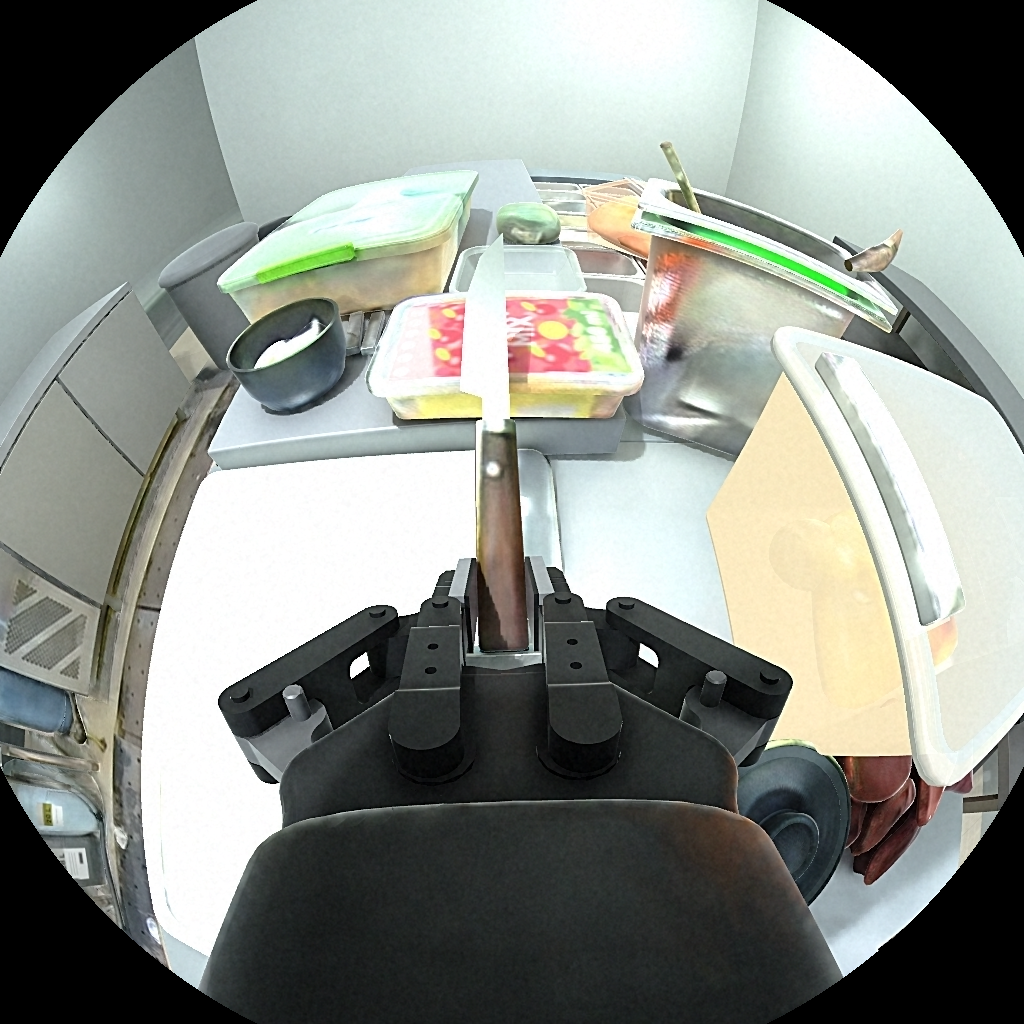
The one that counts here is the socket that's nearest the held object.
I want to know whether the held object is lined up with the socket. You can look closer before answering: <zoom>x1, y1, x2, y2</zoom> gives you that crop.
<zoom>370, 440, 600, 670</zoom>
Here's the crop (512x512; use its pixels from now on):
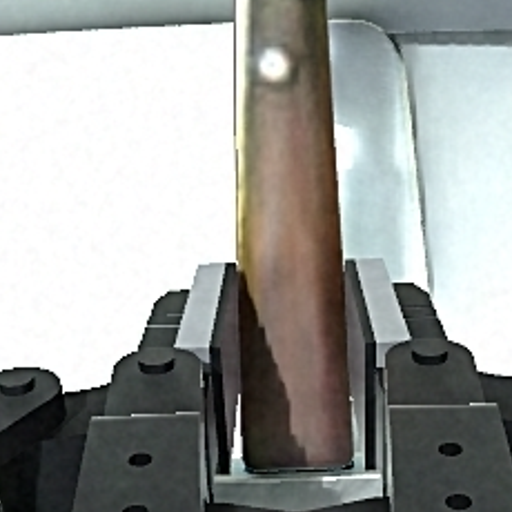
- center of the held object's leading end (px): (298, 466)
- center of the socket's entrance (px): (299, 465)
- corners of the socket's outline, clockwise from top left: (246, 461), (352, 457), (355, 469), (241, 474)
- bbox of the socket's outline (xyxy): [241, 457, 355, 474]
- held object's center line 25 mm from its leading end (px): (293, 335)
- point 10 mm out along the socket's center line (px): (296, 416)
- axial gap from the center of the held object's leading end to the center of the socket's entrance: 1 mm
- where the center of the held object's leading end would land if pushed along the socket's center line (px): (298, 473)
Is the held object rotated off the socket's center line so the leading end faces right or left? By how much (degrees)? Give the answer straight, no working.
0 degrees
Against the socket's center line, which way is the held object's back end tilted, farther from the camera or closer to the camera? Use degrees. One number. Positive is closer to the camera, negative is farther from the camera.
0
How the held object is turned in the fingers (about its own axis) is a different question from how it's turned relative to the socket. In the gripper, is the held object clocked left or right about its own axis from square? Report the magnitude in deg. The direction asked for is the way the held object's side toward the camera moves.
1 degree left
